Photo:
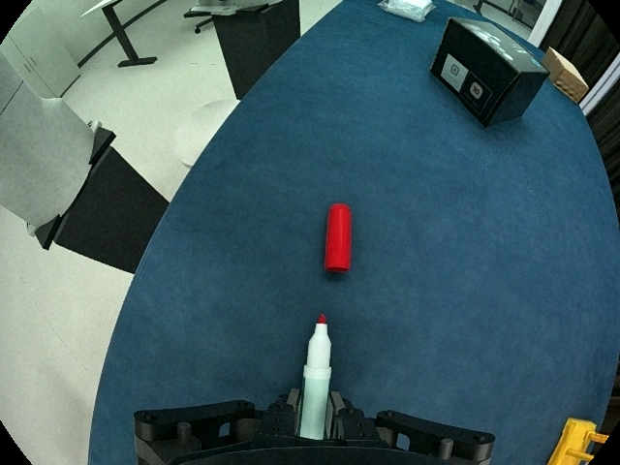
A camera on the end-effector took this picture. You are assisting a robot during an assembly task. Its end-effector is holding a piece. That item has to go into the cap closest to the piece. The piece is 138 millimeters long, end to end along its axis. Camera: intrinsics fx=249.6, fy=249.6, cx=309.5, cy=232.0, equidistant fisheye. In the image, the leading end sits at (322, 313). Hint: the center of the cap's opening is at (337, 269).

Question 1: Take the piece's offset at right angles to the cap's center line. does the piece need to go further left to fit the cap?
no
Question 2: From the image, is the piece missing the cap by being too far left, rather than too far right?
Yes
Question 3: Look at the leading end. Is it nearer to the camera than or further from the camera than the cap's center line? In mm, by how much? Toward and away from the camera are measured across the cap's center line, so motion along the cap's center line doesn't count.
Can't tell exactly from this view: somewhere between 14.0 mm nearer and 0.0 mm. I'd look again from closer, or from another side.
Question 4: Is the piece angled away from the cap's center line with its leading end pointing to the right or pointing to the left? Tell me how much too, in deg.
0.2 degrees right
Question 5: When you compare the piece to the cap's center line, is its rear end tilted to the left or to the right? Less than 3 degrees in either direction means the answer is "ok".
ok
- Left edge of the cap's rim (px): (326, 268)
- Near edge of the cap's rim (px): (337, 267)
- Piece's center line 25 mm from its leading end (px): (319, 352)
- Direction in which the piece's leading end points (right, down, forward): [0.09, -0.93, 0.37]
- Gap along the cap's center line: 30.2 mm
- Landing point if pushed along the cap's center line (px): (325, 268)
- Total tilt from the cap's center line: 1.9 degrees
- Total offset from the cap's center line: 7.8 mm
